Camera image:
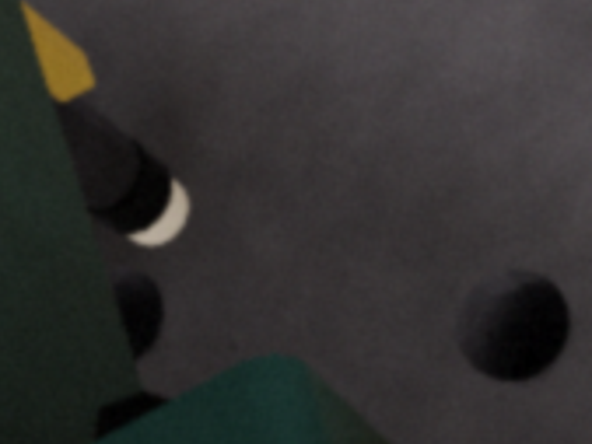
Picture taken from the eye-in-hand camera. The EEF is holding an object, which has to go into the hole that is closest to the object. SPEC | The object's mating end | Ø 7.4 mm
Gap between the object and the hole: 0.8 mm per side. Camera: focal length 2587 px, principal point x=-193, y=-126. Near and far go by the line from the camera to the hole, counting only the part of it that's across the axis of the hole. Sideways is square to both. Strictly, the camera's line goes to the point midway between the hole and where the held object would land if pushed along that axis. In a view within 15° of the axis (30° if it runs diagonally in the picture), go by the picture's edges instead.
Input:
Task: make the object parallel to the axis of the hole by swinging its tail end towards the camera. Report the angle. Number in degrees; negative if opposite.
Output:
1.0
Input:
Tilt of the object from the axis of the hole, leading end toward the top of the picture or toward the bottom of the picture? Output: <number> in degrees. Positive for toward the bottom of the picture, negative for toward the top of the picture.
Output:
0.6
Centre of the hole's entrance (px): x=115, y=317
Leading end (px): x=159, y=214
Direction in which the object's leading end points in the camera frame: [0.55, 0.45, 0.71]
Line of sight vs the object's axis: 34.1°
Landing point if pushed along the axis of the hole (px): x=163, y=218
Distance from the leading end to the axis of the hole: 10 mm
